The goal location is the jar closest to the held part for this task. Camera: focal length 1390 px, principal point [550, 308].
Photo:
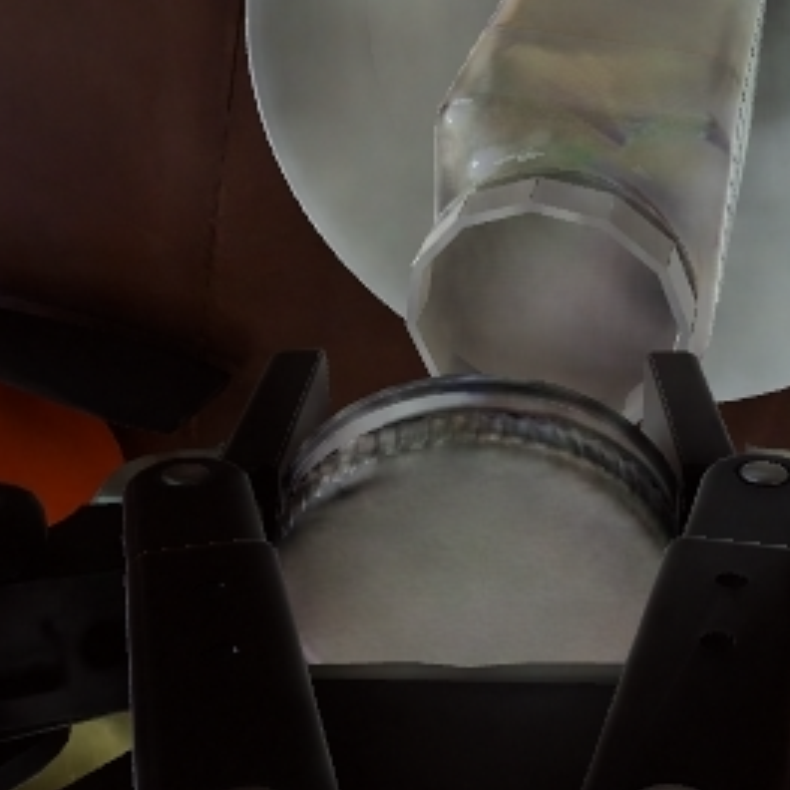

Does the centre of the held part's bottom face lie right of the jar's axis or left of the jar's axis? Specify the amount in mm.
0.6 mm right
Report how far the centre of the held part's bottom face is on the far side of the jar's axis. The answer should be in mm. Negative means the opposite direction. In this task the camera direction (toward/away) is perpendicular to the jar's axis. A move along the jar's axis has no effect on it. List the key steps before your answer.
Leading end at [481, 532], jar at [544, 329]
Gap along the axis ≈ 40.4 mm
Pushed straight on, it lands at [552, 320]
Its miss has a component of 10.4 px towards the camera
Scale that way ≈ 6.06 px/mm
Offset = 10.4 / 6.06 = 1.7 mm
=> -1.7
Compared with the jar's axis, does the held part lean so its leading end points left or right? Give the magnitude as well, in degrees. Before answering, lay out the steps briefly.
Leading end at [481, 532]
10 mm back along its center line: [477, 601]
If it were straight, that would be at [459, 599]
The difference has a component of 18.3 px right
At about 9.78 px/mm, that's 18.3 / 9.78 = 1.9 mm
Its back end leans asin(1.9 / 10) = 11° that way, so its leading end points left
=> 11° left
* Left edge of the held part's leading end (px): [276, 492]
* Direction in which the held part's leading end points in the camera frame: [0.00, -0.57, 0.82]
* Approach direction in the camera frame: [0.19, -0.56, 0.81]
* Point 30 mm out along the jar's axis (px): [494, 478]
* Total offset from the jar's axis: 1.8 mm
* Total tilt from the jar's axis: 11°
